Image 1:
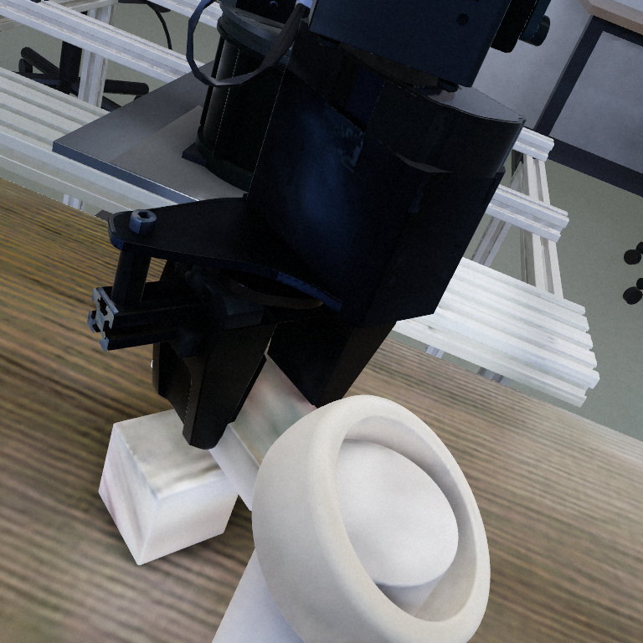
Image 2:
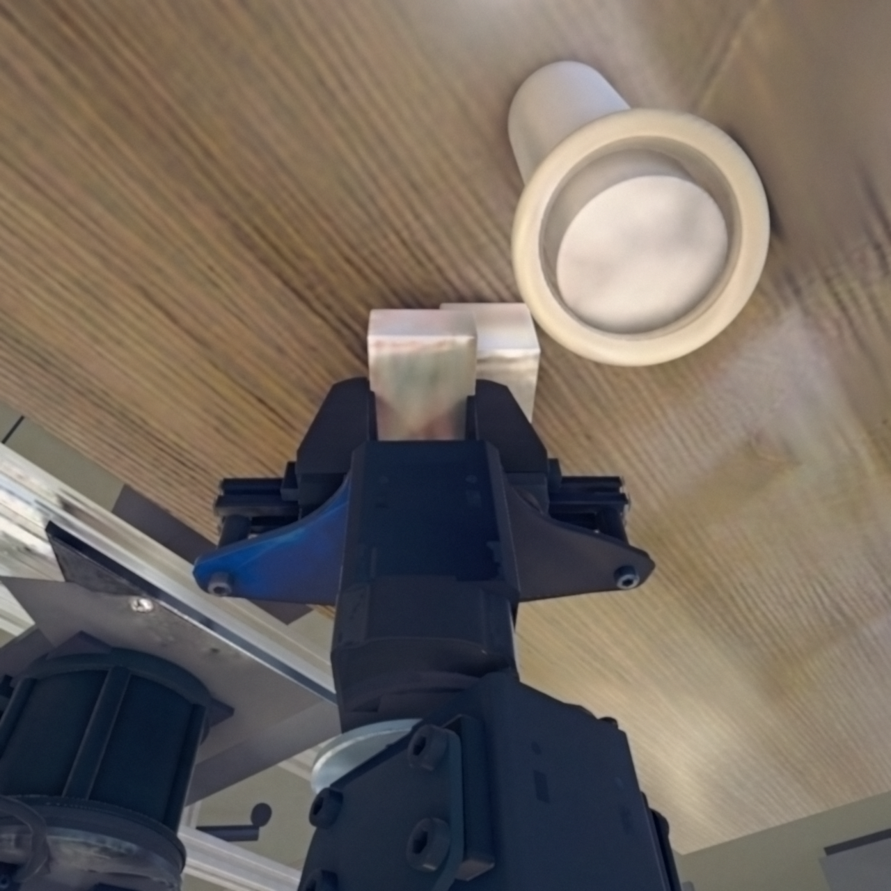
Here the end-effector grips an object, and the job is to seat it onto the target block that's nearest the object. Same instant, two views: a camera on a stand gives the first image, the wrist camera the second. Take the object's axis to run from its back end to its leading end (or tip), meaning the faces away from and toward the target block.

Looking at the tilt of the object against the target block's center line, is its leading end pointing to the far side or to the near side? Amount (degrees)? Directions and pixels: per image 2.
0°
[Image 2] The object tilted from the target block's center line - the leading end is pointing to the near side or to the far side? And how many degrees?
0°
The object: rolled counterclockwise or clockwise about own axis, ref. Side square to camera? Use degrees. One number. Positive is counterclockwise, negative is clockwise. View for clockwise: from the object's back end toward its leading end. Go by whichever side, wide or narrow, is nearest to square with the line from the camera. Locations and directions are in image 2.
-1
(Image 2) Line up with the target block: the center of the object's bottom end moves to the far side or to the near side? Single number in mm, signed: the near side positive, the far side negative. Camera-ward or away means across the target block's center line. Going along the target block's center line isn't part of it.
0.5
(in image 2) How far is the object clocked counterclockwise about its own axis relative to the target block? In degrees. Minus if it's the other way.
0
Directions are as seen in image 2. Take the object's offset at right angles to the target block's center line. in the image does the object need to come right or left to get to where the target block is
right
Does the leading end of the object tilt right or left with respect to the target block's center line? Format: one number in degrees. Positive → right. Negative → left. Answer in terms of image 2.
0
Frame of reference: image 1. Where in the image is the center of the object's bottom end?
[238, 422]
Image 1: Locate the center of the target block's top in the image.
[181, 444]
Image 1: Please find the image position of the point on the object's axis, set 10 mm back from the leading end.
[247, 397]
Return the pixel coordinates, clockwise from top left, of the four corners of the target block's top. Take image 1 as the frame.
[111, 421], [201, 399], [251, 468], [158, 498]
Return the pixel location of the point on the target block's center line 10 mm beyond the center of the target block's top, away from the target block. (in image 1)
[189, 419]
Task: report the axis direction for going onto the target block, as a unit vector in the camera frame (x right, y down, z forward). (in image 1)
[-0.31, 0.79, 0.53]
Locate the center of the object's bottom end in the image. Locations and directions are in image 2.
[422, 397]
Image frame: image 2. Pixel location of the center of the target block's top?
[488, 390]
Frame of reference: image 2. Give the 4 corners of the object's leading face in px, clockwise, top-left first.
[370, 308], [474, 309], [465, 471], [378, 471]
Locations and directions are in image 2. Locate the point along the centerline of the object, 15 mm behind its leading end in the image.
[422, 427]
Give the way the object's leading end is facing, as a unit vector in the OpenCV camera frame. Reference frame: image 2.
[-0.03, -0.63, 0.78]
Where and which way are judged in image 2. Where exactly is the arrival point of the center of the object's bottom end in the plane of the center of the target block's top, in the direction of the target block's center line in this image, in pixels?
[422, 396]
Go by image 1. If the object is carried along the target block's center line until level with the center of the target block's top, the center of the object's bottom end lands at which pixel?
[237, 423]
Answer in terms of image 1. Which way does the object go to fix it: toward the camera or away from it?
Toward the camera, 15.2 mm.
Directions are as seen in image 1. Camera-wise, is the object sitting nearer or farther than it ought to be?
farther
